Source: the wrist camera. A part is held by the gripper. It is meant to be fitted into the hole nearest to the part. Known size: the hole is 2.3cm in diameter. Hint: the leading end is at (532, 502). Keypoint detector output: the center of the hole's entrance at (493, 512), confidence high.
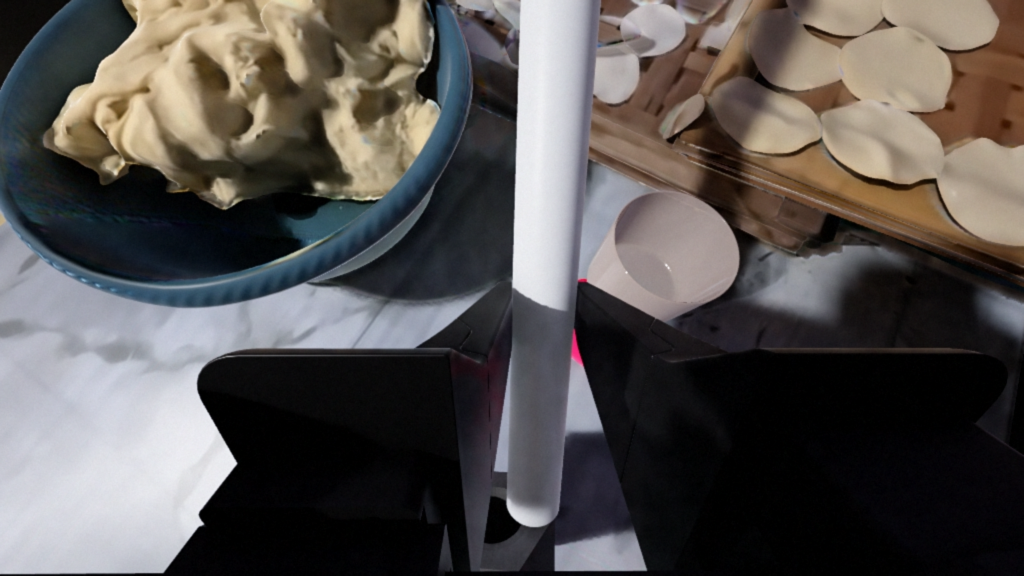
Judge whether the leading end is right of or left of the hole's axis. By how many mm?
right, 15.1 mm
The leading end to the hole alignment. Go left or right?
left
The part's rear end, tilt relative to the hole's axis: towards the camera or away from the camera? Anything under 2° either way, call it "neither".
neither
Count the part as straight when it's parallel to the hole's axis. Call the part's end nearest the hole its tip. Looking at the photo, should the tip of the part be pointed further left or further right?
It should be pointed further right.
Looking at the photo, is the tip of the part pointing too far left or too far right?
It's pointing too far left.
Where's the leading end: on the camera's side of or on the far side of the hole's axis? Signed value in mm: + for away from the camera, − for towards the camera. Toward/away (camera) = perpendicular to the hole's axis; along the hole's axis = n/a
2.1
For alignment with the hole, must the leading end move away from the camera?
no
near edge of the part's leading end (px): (535, 527)
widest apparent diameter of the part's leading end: 53 px
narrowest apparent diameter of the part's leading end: 46 px
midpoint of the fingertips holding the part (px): (537, 296)
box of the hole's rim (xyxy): [462, 487, 524, 543]
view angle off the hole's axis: 41°
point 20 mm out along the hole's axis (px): (490, 469)
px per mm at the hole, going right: 2.7
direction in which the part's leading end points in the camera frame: [-0.03, 0.96, 0.27]
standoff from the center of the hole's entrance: 1.6 mm
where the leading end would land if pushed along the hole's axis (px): (532, 505)
